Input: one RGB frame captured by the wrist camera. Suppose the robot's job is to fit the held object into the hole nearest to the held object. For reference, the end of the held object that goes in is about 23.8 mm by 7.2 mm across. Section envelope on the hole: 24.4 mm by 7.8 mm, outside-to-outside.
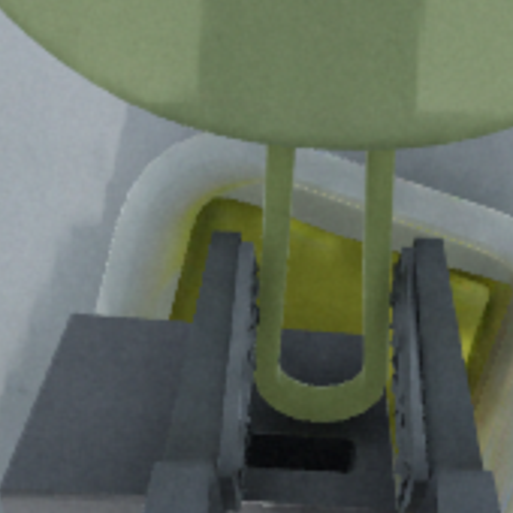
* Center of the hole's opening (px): (288, 451)
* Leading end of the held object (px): (319, 412)
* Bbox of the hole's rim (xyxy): [217, 431, 357, 473]
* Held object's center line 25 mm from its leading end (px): (323, 299)
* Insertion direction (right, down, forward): [-0.11, 0.77, 0.63]
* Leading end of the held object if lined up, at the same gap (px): (289, 445)
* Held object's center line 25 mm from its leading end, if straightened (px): (334, 308)
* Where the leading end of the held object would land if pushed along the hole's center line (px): (318, 419)
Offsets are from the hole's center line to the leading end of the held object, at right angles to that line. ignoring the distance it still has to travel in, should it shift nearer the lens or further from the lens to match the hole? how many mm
nearer the lens, 9 mm
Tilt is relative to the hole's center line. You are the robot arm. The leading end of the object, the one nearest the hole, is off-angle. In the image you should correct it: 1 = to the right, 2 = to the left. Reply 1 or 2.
2
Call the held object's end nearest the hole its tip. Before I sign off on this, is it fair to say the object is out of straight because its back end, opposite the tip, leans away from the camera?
Yes
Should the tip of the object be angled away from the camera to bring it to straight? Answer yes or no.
yes
